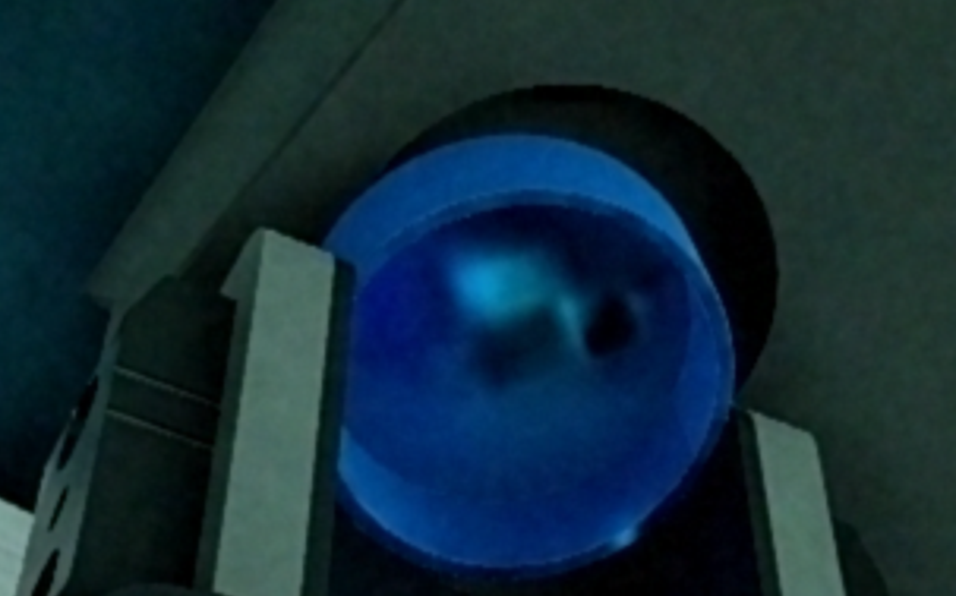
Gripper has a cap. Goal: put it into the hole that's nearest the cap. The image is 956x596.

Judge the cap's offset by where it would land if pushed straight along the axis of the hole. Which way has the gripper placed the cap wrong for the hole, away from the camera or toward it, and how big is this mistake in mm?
Away from the camera, 1 mm.
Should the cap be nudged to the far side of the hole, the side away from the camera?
No
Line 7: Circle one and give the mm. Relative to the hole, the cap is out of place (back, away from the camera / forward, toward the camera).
Back, away from the camera, 1 mm
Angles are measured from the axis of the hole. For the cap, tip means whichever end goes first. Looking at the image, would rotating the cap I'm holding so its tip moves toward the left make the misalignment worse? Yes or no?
Yes
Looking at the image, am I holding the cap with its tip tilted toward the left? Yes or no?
Yes
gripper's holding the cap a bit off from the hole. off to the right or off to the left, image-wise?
to the left
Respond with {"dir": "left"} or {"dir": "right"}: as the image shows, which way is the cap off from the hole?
{"dir": "left"}
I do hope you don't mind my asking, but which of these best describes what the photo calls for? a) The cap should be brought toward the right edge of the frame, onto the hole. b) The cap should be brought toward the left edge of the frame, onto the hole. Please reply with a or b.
a
